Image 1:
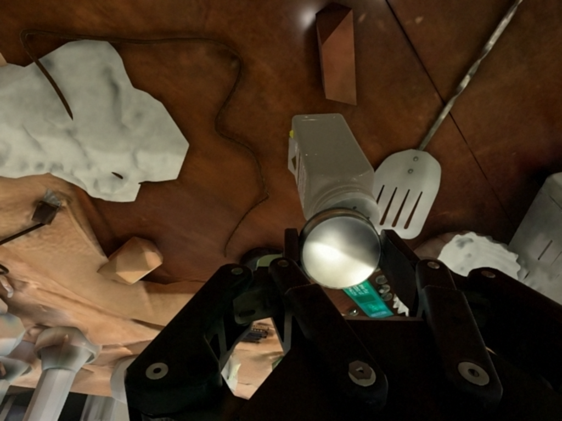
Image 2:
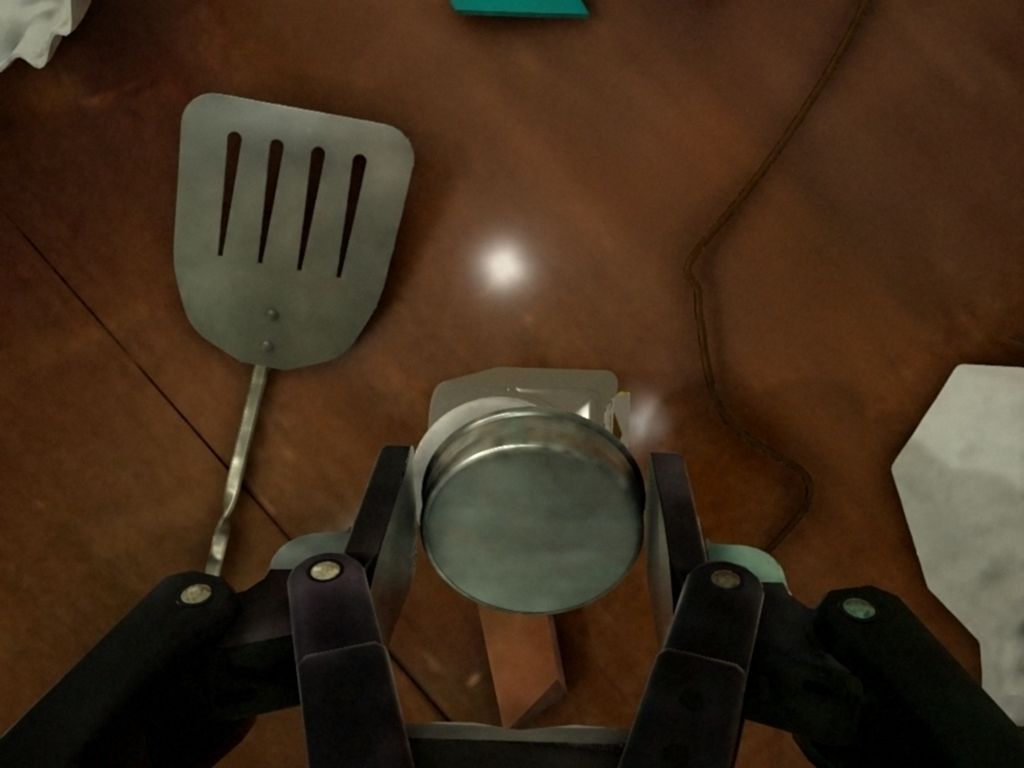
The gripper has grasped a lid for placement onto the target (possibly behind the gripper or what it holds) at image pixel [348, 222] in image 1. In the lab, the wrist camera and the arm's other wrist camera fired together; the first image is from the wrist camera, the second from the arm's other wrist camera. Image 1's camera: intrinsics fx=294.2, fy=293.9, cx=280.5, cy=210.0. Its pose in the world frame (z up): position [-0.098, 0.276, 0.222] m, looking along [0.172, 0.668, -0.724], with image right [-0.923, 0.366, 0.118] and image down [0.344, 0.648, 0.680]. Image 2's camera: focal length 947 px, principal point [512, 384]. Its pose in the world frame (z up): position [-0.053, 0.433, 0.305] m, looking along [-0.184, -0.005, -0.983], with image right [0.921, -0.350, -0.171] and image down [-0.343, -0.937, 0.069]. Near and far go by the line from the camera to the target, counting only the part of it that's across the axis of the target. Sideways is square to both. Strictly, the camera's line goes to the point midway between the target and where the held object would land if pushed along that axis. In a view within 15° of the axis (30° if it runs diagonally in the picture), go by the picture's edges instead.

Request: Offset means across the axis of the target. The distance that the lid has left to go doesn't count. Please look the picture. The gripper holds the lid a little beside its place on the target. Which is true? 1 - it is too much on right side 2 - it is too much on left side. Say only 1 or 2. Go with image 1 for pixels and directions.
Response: 2
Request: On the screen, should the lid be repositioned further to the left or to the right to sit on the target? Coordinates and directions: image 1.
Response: It should be repositioned further to the right.
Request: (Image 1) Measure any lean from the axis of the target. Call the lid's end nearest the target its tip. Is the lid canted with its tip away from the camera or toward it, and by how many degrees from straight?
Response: Tip away from the camera, 28.0°
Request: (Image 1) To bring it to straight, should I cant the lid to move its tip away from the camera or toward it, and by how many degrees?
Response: Tip toward the camera, 28.0°
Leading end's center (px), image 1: [337, 245]
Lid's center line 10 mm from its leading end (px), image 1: [340, 252]
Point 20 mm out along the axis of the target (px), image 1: [358, 248]
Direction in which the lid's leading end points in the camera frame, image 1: [0.01, -0.27, 0.96]
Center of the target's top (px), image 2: [494, 487]
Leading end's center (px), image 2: [532, 498]
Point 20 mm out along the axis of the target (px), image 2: [475, 505]
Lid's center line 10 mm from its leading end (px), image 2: [531, 531]
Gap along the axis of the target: 15.2 mm
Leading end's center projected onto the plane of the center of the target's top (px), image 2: [543, 485]
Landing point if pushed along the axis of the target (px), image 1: [330, 225]
